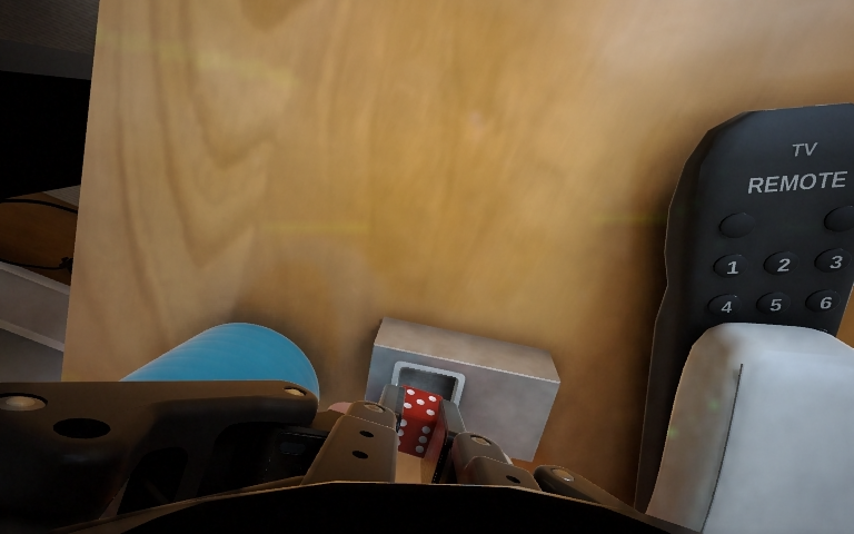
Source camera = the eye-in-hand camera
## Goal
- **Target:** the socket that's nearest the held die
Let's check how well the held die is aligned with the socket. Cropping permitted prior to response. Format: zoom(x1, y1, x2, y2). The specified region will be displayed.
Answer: zoom(340, 330, 500, 490)
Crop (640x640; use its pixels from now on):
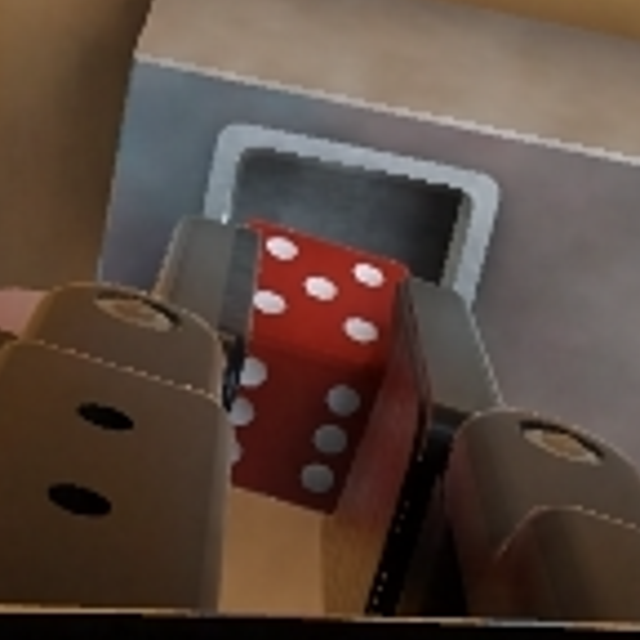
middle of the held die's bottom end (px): (306, 309)
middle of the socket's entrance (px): (336, 267)
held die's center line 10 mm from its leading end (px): (292, 381)
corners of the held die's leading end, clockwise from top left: (245, 210), (414, 262), (365, 405), (201, 354)
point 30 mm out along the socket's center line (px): (302, 527)
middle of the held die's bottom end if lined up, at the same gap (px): (332, 291)
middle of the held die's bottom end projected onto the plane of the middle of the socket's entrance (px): (310, 284)
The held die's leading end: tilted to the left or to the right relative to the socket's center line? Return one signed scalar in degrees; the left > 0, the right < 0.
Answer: -1
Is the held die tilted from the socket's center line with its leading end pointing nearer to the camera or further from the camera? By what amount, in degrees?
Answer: 3° further
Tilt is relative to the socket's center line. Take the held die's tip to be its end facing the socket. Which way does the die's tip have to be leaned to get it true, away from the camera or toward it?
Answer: Toward
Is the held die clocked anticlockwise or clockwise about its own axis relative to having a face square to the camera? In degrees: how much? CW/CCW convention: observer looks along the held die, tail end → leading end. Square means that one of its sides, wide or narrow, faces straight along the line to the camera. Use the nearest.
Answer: 6° clockwise
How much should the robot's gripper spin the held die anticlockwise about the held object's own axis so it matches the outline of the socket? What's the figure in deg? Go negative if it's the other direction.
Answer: +5
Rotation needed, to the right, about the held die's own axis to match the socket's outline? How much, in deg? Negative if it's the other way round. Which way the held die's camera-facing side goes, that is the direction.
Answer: -5
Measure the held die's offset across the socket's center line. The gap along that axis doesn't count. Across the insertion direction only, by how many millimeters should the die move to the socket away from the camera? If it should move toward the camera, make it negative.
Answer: -2.2 mm
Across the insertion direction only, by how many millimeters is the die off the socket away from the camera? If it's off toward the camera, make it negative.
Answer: +2.2 mm
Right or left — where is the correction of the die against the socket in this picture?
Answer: Right
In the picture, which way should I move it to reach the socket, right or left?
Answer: right
